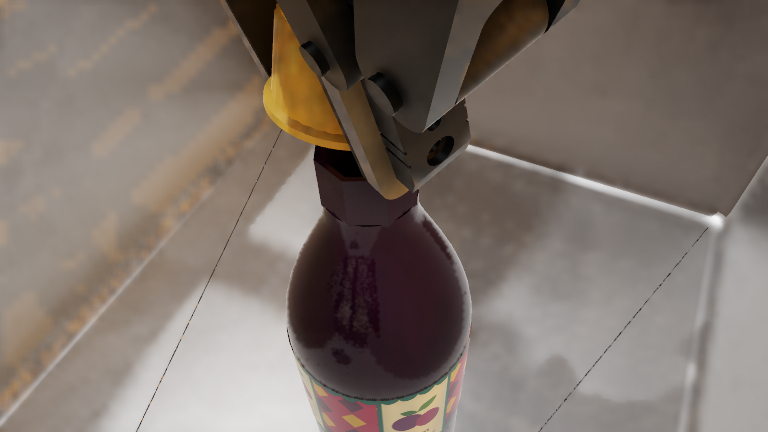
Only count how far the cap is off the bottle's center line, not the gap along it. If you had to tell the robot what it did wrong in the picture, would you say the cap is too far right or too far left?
I'd say it's too far left.
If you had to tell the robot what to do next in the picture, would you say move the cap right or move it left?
I'd say move it right.
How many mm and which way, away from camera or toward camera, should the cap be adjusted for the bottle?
3.9 mm away from the camera.
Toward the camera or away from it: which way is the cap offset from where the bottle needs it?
Toward
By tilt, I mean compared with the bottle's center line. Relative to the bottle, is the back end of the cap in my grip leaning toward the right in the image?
Yes
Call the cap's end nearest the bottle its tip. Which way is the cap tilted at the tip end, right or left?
Left
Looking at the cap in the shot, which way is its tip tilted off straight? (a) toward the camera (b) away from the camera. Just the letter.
a
